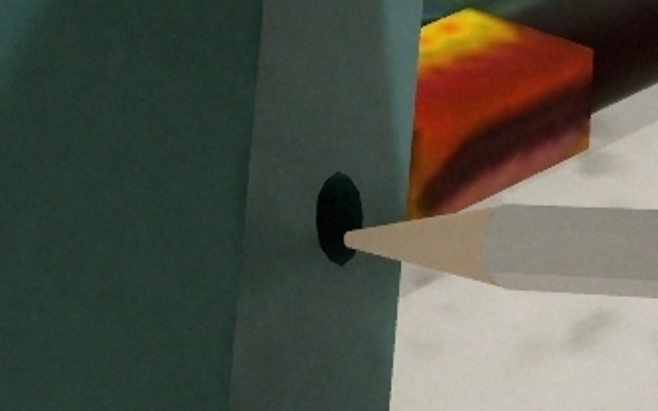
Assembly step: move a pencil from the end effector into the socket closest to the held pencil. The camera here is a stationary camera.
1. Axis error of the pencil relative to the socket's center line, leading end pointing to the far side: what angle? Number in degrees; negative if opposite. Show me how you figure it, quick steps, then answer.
Leading end at [348, 239]
20 mm back along its center line: [573, 250]
If it were straight, that would be at [589, 239]
The difference has a component of 14.1 px to the near side
At about 6.07 px/mm, that's 14.1 / 6.07 = 2.3 mm
Its tail end leans asin(2.3 / 20) = 7° that way, so its leading end points to the far side
Answer: +7
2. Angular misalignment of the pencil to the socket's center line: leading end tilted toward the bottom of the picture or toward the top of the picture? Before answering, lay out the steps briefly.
Leading end at [348, 239]
20 mm back along its center line: [573, 250]
If it were straight, that would be at [589, 239]
The difference has a component of 10.9 px toward the bottom of the picture
At about 14.06 px/mm, that's 10.9 / 14.06 = 0.8 mm
Its tail end leans asin(0.8 / 20) = 2° that way, so its leading end points toward the top of the picture
Answer: Up
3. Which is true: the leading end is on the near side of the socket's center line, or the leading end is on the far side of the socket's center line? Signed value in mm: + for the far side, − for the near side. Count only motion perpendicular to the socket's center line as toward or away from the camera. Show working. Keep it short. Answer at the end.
Leading end at [348, 239], socket at [339, 218]
Gap along the axis ≈ 0.2 mm
Pushed straight in, it lands at [347, 239]
Its miss has a component of 7.1 px to the far side
Scale that way ≈ 6.81 px/mm
Offset = 7.1 / 6.81 = 1.0 mm
Answer: +1.0
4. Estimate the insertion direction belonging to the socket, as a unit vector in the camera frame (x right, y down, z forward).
[-0.89, -0.04, 0.46]
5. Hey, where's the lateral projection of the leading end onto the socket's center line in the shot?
[341, 218]
